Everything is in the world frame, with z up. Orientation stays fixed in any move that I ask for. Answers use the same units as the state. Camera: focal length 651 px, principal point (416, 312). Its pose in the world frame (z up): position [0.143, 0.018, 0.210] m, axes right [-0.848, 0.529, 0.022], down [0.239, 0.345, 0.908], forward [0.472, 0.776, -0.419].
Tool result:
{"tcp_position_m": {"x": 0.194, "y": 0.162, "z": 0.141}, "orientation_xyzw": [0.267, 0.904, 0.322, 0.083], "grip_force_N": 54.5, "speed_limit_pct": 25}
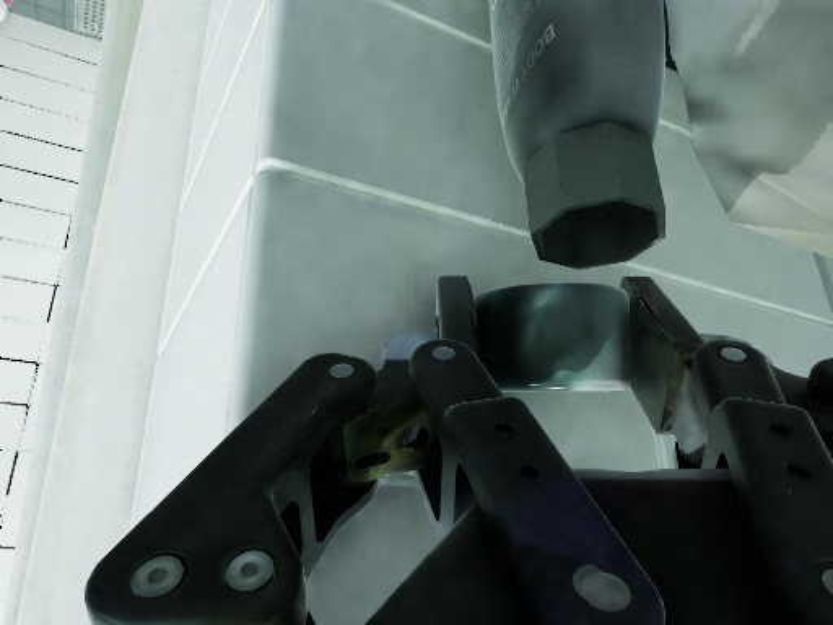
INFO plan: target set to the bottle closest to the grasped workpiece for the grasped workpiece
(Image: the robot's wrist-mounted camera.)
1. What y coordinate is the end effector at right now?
0.162

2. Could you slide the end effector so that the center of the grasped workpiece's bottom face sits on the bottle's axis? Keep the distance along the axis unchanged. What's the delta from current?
{"x": -0.014, "y": -0.003, "z": 0.000}
